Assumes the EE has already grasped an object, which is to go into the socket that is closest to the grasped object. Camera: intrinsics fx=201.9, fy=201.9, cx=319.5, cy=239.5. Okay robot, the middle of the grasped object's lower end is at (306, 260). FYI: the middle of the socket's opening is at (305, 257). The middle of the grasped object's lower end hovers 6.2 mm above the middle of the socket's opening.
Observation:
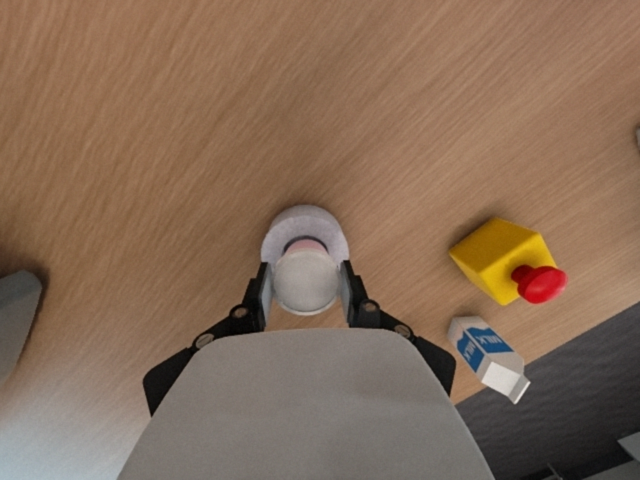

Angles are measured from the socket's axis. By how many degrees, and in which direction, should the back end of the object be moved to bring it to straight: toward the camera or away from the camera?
7°, away from the camera
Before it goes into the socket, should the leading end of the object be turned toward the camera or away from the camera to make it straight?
toward
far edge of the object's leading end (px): (306, 279)
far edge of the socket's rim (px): (305, 277)
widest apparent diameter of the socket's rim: 48 px
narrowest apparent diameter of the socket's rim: 42 px
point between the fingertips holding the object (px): (306, 274)
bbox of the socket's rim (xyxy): [281, 235, 329, 277]
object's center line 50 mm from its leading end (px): (306, 284)
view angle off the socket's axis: 29°
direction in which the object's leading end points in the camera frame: [-0.06, -0.29, 0.95]
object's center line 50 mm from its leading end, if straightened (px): (306, 291)
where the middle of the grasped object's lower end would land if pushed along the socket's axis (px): (306, 257)
